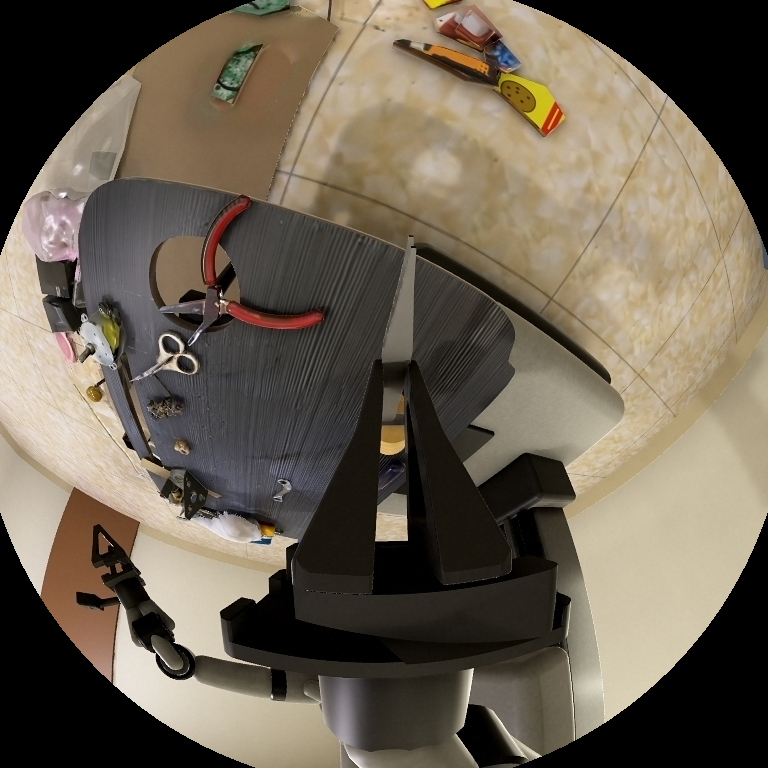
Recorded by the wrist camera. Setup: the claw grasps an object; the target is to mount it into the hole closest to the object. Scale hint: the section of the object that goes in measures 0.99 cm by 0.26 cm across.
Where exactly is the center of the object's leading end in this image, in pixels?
(387, 418)
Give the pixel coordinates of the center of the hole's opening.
(391, 419)
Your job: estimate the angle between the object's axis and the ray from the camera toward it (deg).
20°
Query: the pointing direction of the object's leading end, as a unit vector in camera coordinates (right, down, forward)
[-0.04, 0.46, 0.89]
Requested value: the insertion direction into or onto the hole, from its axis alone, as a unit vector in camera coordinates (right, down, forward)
[-0.02, 0.39, 0.92]
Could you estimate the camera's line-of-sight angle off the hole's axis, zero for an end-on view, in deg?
16°
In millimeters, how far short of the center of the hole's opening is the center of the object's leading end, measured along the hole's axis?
0.5 mm
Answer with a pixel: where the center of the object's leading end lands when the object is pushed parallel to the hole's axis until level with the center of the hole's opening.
(387, 418)
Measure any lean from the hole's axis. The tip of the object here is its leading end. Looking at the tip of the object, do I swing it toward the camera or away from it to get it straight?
Away
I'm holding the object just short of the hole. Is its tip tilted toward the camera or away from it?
Toward the camera.
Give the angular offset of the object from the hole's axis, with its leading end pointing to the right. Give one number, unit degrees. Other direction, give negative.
0
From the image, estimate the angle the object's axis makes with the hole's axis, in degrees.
4°
